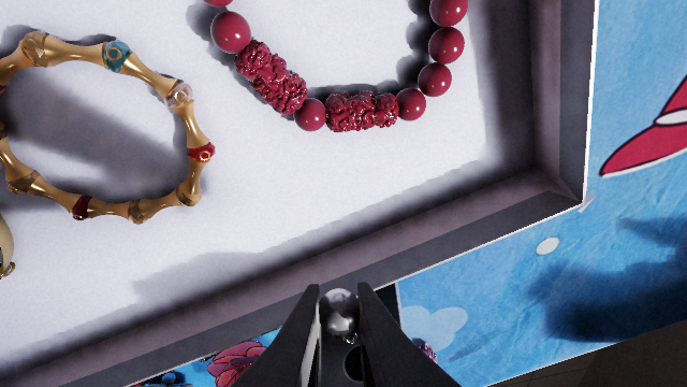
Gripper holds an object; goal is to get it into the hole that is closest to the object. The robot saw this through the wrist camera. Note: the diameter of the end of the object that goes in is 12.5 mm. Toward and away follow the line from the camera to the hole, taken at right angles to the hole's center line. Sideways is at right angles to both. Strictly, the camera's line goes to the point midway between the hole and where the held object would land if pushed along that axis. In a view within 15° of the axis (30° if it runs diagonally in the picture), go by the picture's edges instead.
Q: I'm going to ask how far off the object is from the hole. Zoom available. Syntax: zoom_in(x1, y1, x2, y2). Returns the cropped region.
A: zoom_in(300, 240, 440, 380)
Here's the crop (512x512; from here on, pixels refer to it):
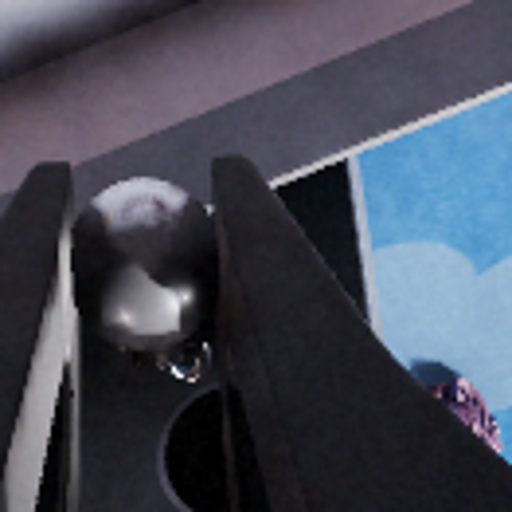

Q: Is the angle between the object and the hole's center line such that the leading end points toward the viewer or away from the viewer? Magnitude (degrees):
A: toward, 3°

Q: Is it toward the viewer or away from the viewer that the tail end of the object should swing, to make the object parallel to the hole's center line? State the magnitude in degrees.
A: toward, 3°

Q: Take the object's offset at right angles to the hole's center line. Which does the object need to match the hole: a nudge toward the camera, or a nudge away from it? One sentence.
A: It needs a nudge away from the camera.

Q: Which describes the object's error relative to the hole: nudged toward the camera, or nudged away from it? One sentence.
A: It's nudged toward the camera.
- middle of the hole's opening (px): x=228, y=449
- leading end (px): x=192, y=380
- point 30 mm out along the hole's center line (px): x=159, y=286

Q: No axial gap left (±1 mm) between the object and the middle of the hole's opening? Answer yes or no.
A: no
